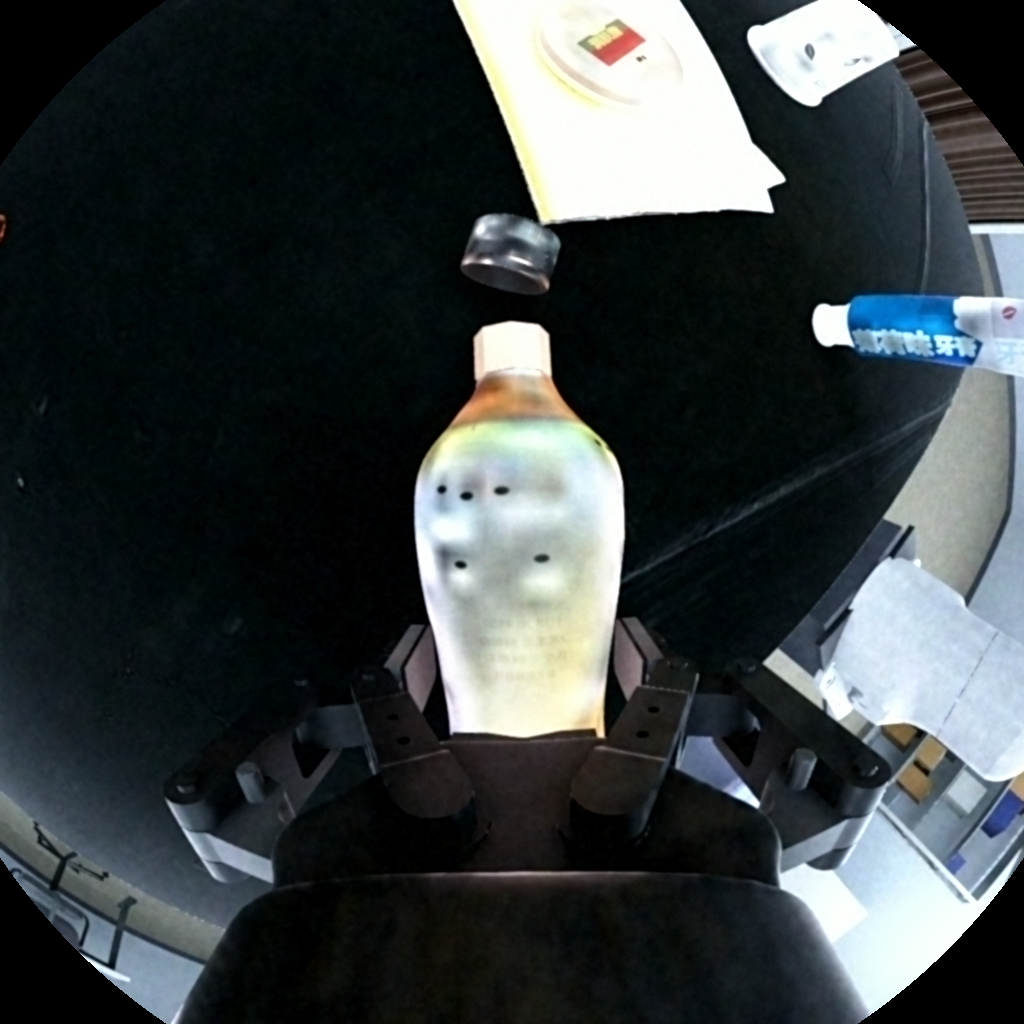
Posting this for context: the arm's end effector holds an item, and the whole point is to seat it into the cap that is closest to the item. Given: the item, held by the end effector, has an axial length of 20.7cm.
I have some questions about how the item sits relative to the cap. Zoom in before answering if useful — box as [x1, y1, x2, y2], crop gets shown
[370, 220, 810, 660]
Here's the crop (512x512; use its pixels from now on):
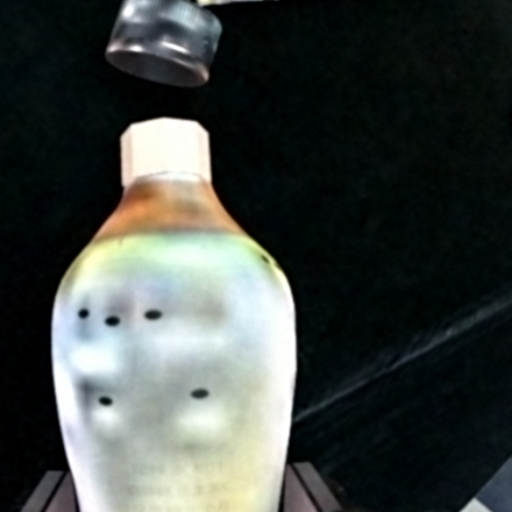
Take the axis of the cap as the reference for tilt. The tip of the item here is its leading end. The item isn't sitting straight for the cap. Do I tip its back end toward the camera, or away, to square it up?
Away
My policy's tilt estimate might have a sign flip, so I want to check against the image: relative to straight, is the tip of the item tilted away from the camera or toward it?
The tip is tilted away from the camera.
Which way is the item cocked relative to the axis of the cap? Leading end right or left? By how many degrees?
16 degrees left
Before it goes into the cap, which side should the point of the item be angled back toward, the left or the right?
It should be angled back toward the right.
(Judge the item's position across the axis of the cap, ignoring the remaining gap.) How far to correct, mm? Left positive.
7.8 mm
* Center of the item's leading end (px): (164,134)
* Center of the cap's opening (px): (155,68)
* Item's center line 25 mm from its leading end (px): (168,216)
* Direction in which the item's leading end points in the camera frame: [-0.04, -1.00, -0.06]
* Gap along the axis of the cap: 19.1 mm
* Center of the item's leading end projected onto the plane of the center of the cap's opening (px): (181,75)
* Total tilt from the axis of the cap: 21 degrees
